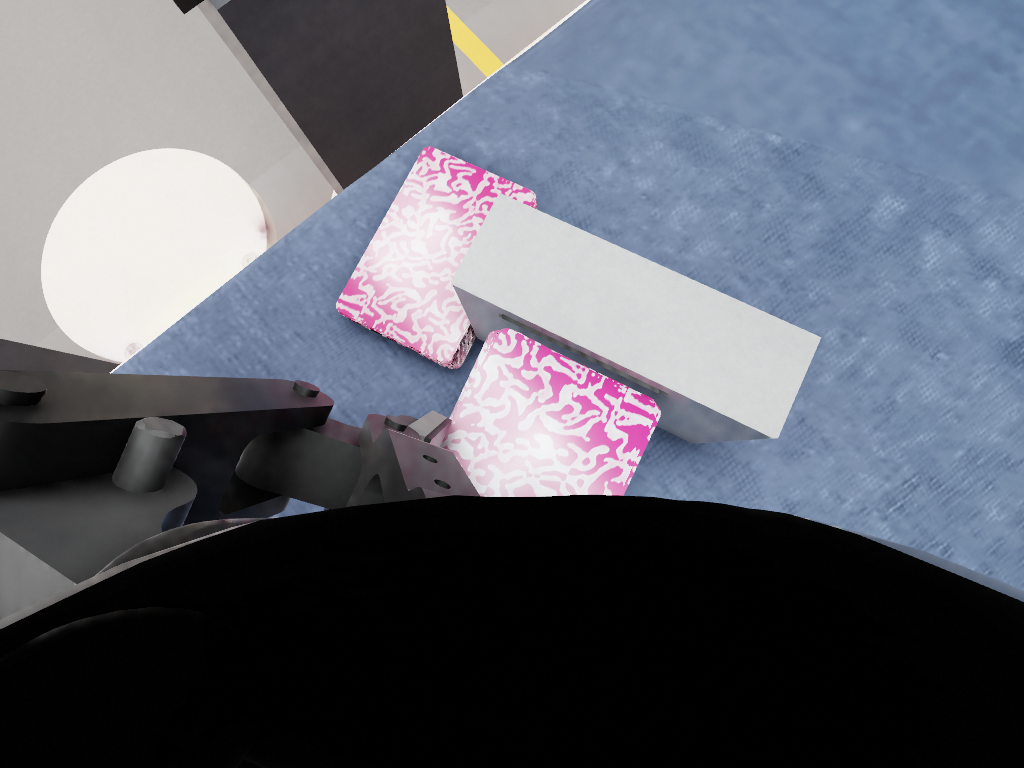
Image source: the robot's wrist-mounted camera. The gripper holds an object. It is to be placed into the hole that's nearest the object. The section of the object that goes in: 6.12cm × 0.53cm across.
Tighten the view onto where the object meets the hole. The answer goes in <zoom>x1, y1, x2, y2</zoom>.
<zoom>370, 230, 730, 590</zoom>
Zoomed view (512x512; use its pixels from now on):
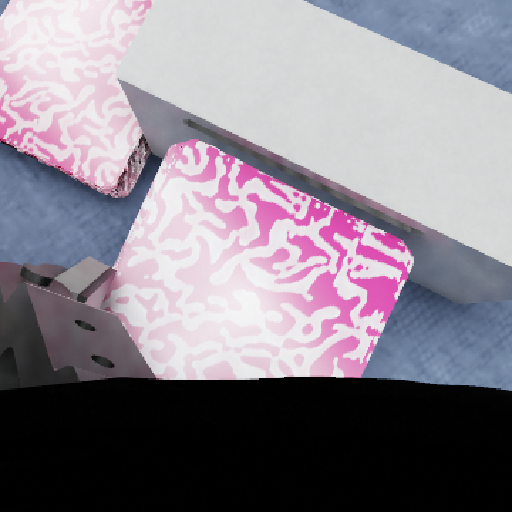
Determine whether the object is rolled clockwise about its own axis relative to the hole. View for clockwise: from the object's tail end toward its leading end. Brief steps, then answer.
Across its leading end, its midline runs from (187, 136) to (406, 242)
Matched to the hole, that would run from (187, 140) to (410, 240)
So it's rolled about 7° clockwise
Answer: yes
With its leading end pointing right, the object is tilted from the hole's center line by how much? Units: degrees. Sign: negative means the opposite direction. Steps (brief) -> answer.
Leading end at (297, 189)
30 mm back along its center line: (242, 308)
If it were straight, that would be at (238, 307)
The difference has a component of 3.8 px right
At about 4.51 px/mm, that's 3.8 / 4.51 = 0.8 mm
Its tail end leans asin(0.8 / 30) = 2° that way, so its leading end points left
Answer: -2
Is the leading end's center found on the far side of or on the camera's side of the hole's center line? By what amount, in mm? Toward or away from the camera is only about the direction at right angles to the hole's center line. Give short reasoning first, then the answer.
Leading end at (297, 189), hole at (301, 176)
Gap along the axis ≈ 2.9 mm
Pushed straight in, it lands at (302, 178)
Its miss has a component of 0.5 px away from the camera
Scale that way ≈ 1.05 px/mm
Offset = 0.5 / 1.05 = 0.5 mm
Answer: far side, 0.5 mm
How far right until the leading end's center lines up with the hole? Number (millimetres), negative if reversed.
-0.5
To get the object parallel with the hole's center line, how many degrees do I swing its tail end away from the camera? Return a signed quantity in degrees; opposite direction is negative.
1
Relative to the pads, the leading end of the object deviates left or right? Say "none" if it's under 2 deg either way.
none
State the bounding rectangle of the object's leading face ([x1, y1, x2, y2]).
[186, 133, 410, 242]
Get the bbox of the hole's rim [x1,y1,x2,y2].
[181, 120, 428, 236]
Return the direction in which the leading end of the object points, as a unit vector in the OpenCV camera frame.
[0.43, -0.89, 0.13]
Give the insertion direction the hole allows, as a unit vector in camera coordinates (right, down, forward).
[0.45, -0.88, 0.12]
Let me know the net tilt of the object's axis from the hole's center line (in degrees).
2 deg
